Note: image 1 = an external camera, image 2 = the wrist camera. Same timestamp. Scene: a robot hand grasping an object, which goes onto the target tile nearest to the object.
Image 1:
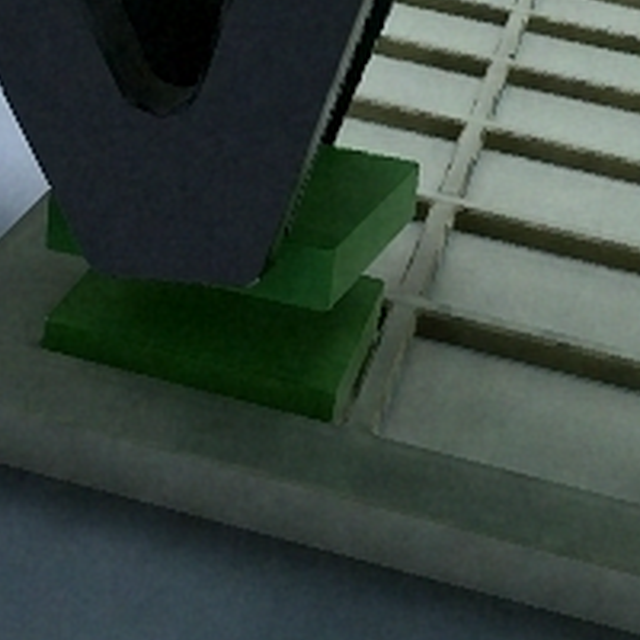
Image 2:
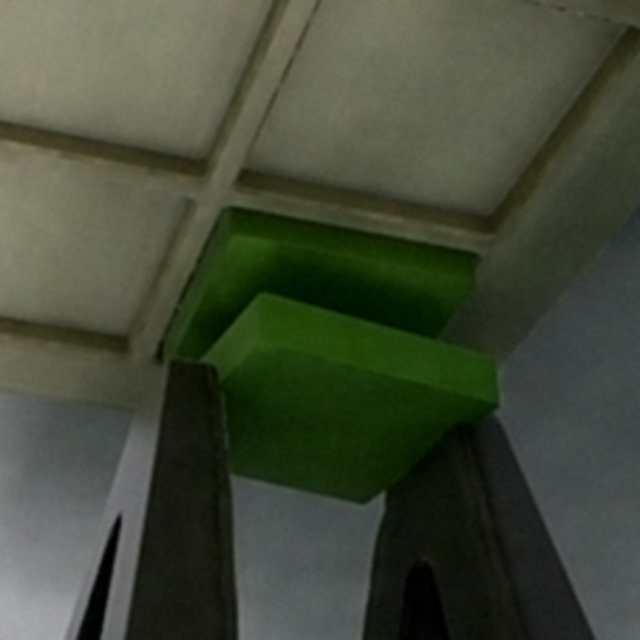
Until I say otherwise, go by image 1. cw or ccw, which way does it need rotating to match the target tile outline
ccw
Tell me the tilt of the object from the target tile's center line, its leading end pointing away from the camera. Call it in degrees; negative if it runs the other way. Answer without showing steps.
-1
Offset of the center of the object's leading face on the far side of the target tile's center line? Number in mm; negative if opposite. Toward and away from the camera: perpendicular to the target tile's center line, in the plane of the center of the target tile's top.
-0.2
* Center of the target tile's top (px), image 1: [225, 297]
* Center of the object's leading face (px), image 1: [237, 232]
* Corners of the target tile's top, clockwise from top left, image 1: [130, 216], [388, 278], [337, 394], [41, 319]
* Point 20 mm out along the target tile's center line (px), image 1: [261, 84]
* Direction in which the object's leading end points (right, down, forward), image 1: [-0.09, 0.97, 0.24]
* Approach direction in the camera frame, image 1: [-0.16, 0.95, 0.27]
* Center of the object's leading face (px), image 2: [317, 385]
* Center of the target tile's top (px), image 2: [311, 334]
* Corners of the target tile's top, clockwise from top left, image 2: [231, 233], [482, 281], [378, 418], [159, 382]
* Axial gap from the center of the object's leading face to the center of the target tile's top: 6.4 mm
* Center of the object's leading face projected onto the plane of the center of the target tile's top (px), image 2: [314, 334]
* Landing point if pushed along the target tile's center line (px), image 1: [226, 299]
